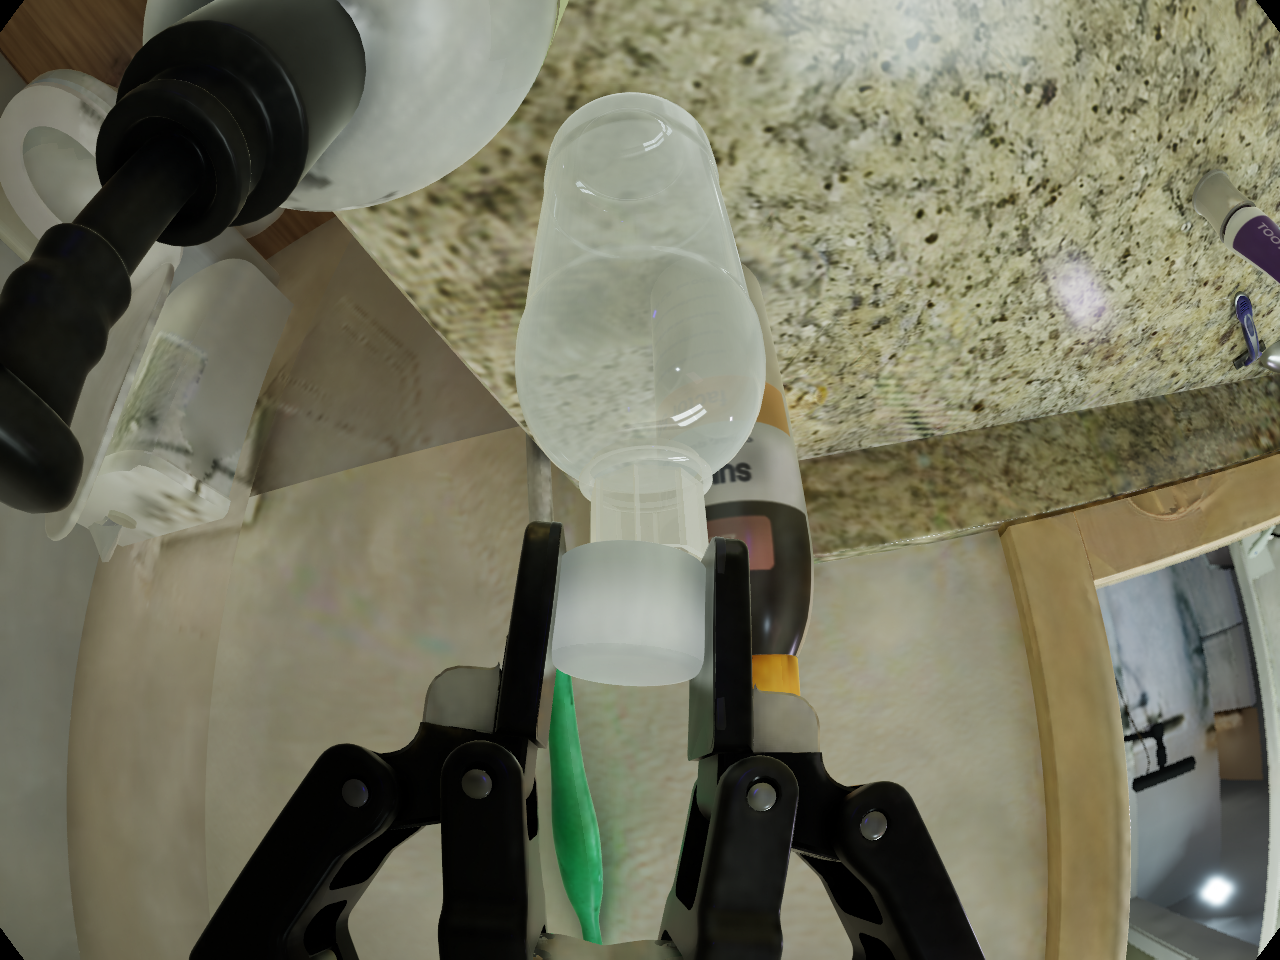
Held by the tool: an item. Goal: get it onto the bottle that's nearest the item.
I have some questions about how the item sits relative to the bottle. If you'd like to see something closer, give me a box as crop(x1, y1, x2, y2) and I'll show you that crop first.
crop(490, 480, 770, 760)
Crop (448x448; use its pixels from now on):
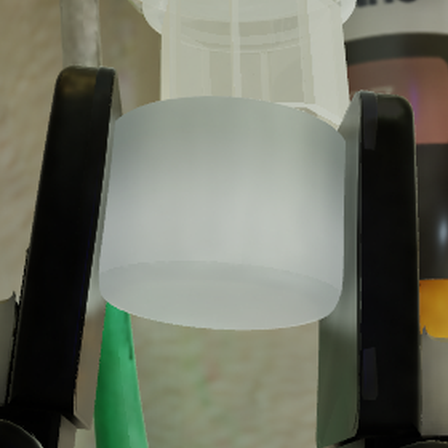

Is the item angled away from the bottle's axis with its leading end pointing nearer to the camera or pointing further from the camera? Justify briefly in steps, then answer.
If it were straight, the item would be seen about 72° from end-on
It's seen about 66° from end-on
Its tail end leans 72 - 66 = 6° nearer to the camera, so its leading end points further from the camera
Final answer: Further

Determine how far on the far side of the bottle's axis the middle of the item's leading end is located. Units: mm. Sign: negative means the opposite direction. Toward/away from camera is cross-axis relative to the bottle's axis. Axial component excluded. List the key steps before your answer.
Leading end at [227, 151], bottle at [255, 134]
Gap along the axis ≈ 2.6 mm
Pushed straight on, it lands at [226, 130]
Its miss has a component of 5.1 px nearer to the camera
Scale that way ≈ 2.67 px/mm
Offset = 5.1 / 2.67 = 1.9 mm
Final answer: -1.9

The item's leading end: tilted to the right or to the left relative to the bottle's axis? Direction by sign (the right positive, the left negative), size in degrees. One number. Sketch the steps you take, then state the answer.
Leading end at [227, 151]
10 mm back along its center line: [222, 230]
If it were straight, that would be at [229, 232]
The difference has a component of 7.5 px to the left
At about 8.7 px/mm, that's 7.5 / 8.7 = 0.9 mm
Its tail end leans asin(0.9 / 10) = 5° that way, so its leading end points to the right
Final answer: 5
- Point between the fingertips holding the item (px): [230, 114]
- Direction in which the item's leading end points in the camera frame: [0.05, -0.83, 0.56]
